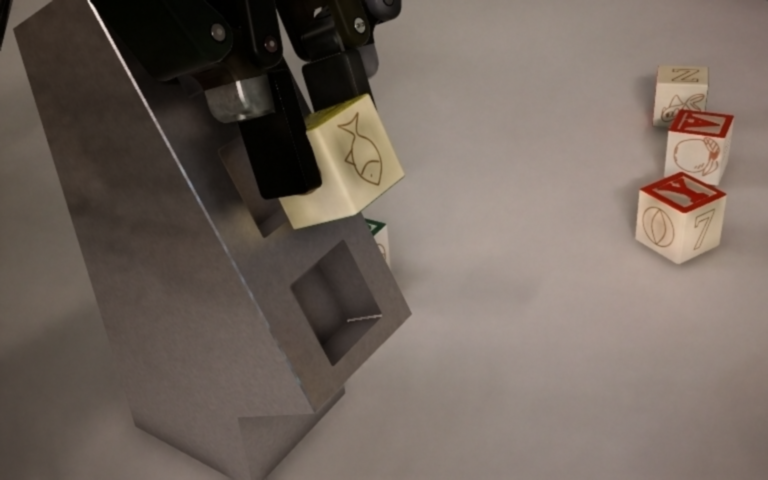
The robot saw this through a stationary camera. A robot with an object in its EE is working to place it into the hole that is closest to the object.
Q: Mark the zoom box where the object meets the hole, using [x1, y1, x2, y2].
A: [140, 0, 410, 270]
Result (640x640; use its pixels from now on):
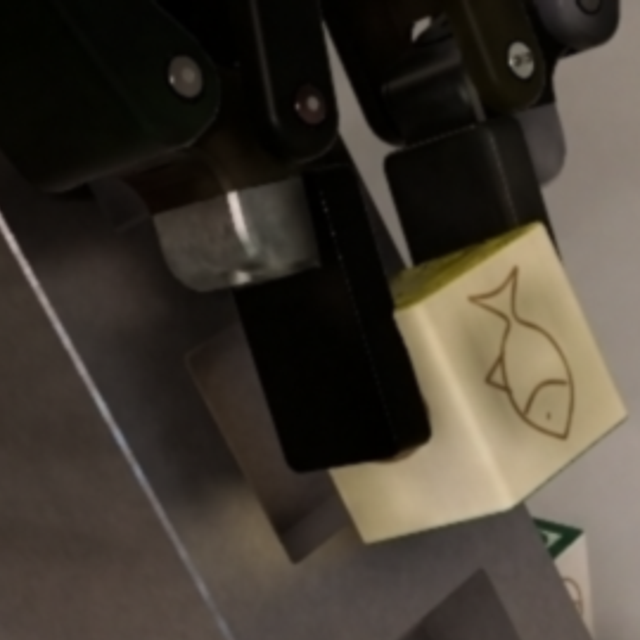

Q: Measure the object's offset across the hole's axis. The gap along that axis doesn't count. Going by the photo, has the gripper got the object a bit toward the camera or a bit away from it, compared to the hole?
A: A bit away from the camera, 11.2 mm.

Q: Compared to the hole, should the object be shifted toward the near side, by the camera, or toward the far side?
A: Toward the near side, 11.2 mm.

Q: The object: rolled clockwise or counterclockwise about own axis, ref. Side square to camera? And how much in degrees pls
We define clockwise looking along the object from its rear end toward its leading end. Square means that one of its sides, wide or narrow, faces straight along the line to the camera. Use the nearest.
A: Counterclockwise, 12°

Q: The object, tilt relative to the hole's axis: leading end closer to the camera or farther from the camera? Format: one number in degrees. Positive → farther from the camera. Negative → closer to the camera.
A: 1

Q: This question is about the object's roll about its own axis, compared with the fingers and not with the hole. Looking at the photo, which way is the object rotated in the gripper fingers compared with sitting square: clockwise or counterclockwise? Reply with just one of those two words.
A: counterclockwise

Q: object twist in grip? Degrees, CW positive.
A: -8°

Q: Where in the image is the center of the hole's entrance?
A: [311, 411]

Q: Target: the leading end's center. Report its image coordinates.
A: [381, 406]

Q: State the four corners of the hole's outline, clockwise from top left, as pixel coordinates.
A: [179, 353], [328, 263], [430, 463], [293, 566]

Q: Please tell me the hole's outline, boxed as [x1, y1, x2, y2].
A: [179, 263, 430, 566]

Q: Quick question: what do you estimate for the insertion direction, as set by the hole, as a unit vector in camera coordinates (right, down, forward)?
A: [-0.72, 0.16, 0.67]

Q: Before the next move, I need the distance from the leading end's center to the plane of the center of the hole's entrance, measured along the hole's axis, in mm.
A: 2.0 mm

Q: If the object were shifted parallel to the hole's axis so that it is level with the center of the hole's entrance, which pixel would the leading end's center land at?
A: [372, 409]
